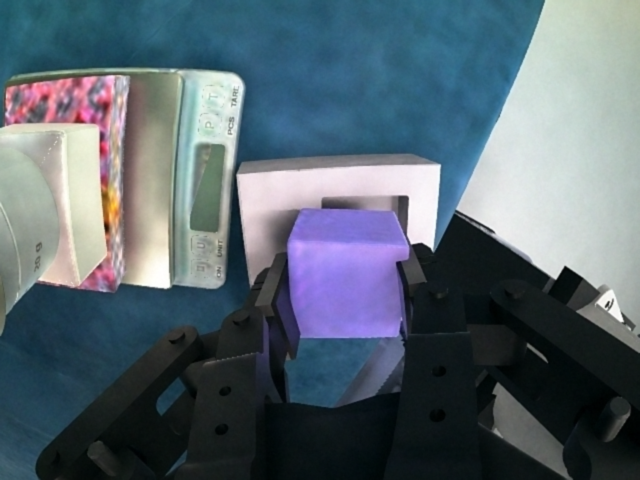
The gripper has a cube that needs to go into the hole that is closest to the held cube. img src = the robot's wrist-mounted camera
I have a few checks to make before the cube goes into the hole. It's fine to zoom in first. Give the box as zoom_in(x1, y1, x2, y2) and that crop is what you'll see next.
zoom_in(180, 160, 440, 420)
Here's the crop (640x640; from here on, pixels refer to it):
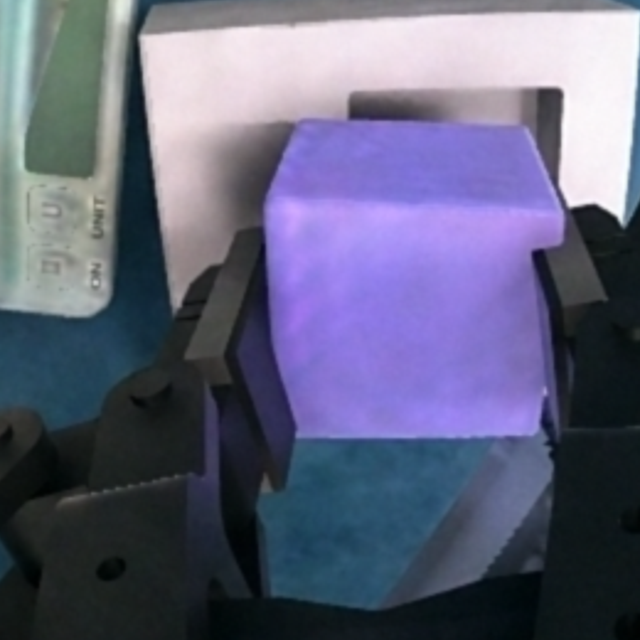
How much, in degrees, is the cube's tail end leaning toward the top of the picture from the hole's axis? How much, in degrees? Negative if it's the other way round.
-1
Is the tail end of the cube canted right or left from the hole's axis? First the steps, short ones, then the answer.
Leading end at (412, 219)
30 mm back along its center line: (413, 313)
If it were straight, that would be at (464, 309)
The difference has a component of 49.2 px left
At about 7.2 px/mm, that's 49.2 / 7.2 = 6.8 mm
Its tail end leans asin(6.8 / 30) = 13° that way, so its leading end points right
Final answer: left
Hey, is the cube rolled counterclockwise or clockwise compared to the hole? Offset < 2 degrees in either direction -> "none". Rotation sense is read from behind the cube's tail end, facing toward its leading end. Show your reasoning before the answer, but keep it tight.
Across its leading end, its midline runs from (299, 219) to (525, 219)
Matched to the hole, that would run from (299, 219) to (525, 219)
So it's rolled about 0°
Final answer: none
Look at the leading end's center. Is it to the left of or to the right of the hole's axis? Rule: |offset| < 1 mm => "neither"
left
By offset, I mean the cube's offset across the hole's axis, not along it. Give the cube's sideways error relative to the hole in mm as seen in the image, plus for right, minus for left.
-9.5 mm
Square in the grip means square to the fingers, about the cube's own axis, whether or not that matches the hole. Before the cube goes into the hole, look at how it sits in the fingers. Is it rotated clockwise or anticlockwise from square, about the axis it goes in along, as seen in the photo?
It's rotated clockwise from square.
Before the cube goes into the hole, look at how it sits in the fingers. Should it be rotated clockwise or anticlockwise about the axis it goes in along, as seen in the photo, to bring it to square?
It should be rotated anticlockwise.
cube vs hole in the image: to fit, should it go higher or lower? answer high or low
high
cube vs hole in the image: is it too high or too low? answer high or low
low
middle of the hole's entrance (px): (457, 188)
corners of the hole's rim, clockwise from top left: (344, 92), (566, 79), (552, 270), (350, 294)
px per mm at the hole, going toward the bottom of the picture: 5.3
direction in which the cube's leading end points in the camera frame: [0.07, -0.40, 0.92]
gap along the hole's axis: 5.9 mm
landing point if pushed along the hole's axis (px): (404, 205)
